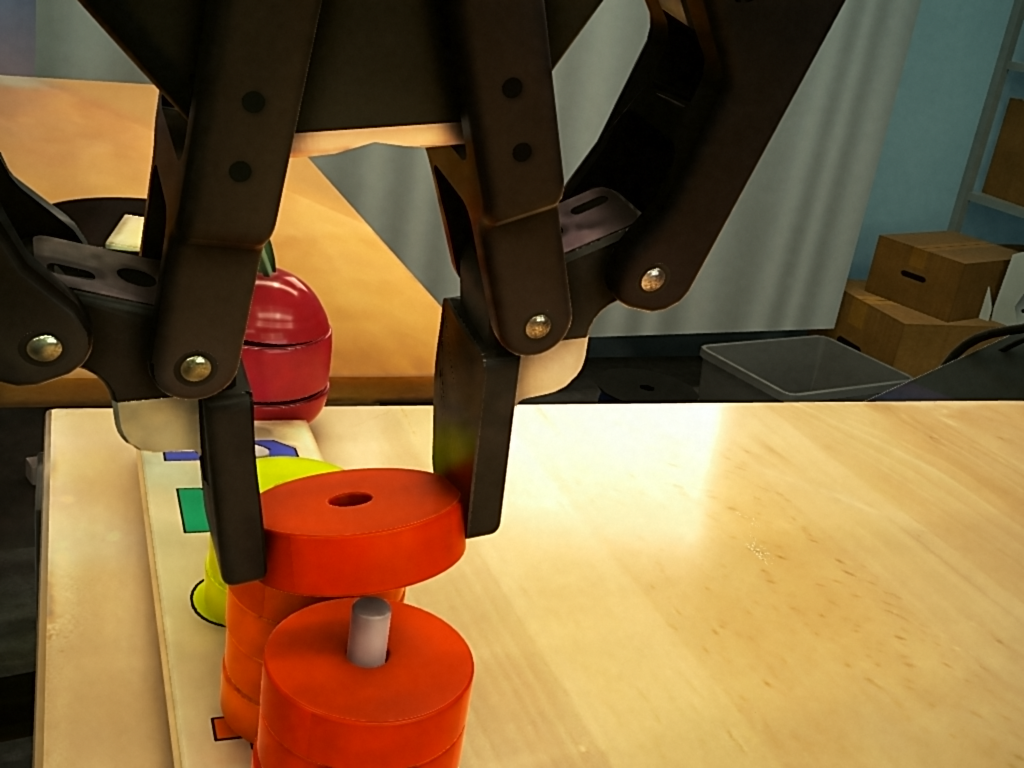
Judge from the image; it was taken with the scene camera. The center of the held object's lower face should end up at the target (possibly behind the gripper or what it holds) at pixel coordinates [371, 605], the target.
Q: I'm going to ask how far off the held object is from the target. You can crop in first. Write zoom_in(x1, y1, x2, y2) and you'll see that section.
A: zoom_in(150, 370, 500, 720)
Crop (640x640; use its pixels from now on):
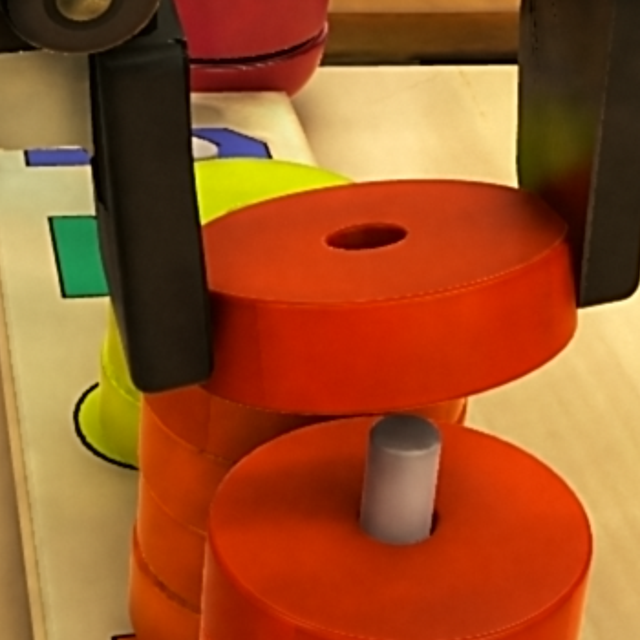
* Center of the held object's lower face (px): (381, 338)
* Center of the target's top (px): (405, 430)
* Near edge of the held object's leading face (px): (364, 416)
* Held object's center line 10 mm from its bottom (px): (373, 236)
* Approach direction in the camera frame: [-0.14, 0.92, 0.36]
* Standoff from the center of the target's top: 0.82 cm
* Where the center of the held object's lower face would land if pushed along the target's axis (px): (373, 413)
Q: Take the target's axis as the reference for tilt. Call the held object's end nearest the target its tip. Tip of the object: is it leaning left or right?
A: Right.
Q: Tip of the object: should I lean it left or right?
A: Left.
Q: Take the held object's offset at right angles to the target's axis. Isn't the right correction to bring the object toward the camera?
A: Yes
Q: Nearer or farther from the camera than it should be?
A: farther
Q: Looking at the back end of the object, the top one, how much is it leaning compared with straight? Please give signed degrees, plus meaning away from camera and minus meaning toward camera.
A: +10°
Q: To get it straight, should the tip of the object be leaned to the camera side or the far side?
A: Lean it 10° to the far side.
